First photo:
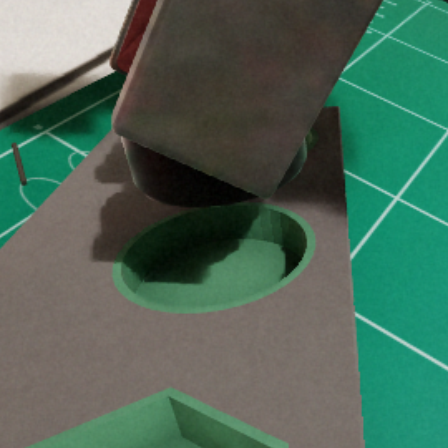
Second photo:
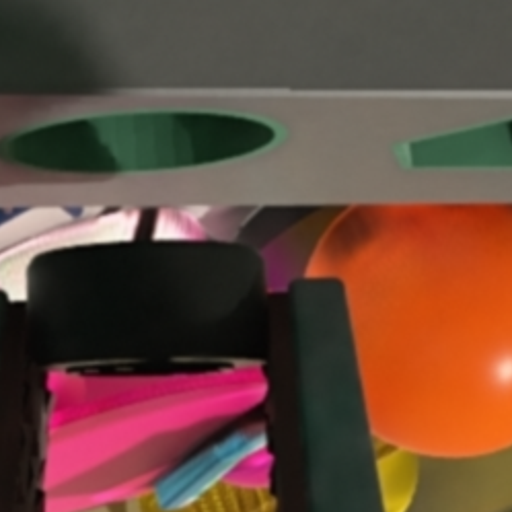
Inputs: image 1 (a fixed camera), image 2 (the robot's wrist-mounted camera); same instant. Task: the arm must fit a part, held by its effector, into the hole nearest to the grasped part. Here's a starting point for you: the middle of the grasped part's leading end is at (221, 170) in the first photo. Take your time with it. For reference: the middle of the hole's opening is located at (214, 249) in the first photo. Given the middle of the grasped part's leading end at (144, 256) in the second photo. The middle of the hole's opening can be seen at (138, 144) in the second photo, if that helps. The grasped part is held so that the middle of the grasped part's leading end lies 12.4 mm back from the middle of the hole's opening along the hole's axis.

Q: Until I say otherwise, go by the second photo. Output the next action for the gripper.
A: Shift the part 3 mm to the far side. Then guide it straight in.
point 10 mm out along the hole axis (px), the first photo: (201, 190)
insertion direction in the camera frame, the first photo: [0.10, 0.81, 0.58]
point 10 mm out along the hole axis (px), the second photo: (144, 237)
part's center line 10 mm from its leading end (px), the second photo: (149, 356)
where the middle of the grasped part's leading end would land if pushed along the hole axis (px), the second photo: (136, 138)
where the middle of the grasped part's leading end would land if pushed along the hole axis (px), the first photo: (235, 244)
